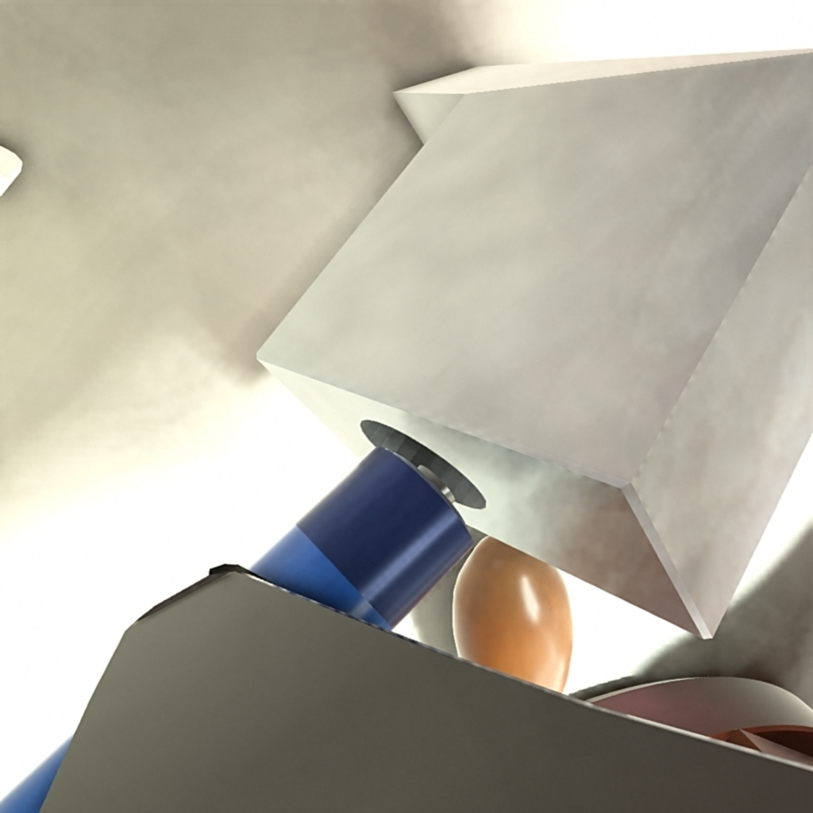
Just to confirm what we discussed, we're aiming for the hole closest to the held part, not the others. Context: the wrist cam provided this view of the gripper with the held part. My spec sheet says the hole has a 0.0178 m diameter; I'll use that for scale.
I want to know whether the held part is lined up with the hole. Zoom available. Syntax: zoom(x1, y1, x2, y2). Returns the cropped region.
zoom(250, 360, 660, 770)
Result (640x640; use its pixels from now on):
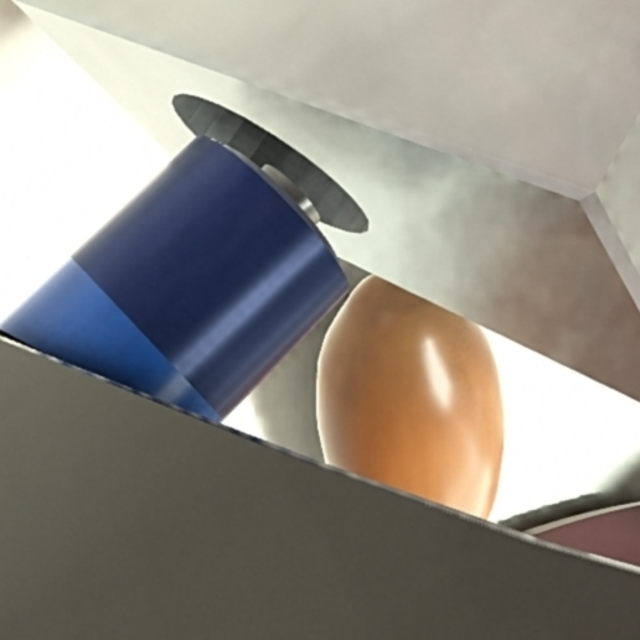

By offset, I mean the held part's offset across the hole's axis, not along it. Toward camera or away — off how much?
9.0 mm toward the camera.

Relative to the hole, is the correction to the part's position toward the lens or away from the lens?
Away from the lens

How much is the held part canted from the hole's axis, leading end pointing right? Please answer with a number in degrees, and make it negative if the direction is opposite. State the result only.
11.5
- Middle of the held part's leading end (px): [291, 192]
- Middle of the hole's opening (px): [268, 165]
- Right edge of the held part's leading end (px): [355, 257]
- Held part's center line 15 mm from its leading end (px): [125, 356]
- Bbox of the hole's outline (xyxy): [171, 93, 368, 233]
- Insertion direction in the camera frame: [0.55, -0.79, 0.27]
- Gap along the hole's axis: 2.7 mm
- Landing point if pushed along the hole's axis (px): [313, 160]
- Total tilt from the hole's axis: 11.5 degrees
